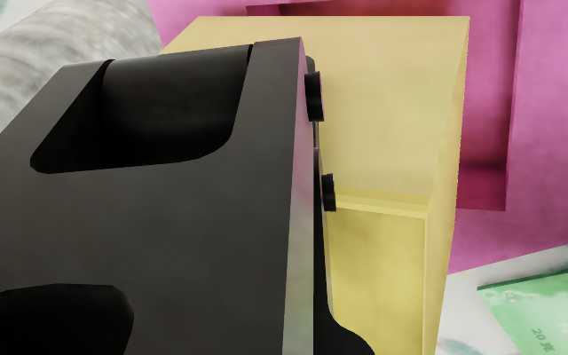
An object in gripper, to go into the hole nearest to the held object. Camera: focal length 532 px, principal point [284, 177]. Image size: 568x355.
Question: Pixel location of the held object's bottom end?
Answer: [333, 130]

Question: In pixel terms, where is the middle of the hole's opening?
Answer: [382, 114]

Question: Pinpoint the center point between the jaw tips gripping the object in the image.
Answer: [287, 209]

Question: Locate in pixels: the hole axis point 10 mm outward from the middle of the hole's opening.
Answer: [375, 133]

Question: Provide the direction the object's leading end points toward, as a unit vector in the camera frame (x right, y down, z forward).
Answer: [0.33, -0.62, 0.71]

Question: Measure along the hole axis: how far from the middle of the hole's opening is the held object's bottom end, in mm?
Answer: 9 mm

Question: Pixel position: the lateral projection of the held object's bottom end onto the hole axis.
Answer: [376, 131]

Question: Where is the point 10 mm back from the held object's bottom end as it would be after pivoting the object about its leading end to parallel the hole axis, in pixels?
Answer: [324, 150]

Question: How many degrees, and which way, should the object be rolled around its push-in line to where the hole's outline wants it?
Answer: 2.5° counterclockwise.

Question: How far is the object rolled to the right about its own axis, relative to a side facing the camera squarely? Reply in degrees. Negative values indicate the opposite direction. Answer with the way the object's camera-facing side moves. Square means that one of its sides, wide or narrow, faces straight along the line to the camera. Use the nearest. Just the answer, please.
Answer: -25.9

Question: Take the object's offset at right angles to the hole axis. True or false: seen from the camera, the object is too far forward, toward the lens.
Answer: False

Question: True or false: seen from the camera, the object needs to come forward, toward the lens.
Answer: True

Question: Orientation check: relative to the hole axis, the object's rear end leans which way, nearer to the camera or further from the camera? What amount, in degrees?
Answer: 0.7° further

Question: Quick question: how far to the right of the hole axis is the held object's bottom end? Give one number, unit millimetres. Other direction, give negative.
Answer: -12

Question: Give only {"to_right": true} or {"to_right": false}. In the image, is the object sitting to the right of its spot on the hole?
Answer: {"to_right": false}
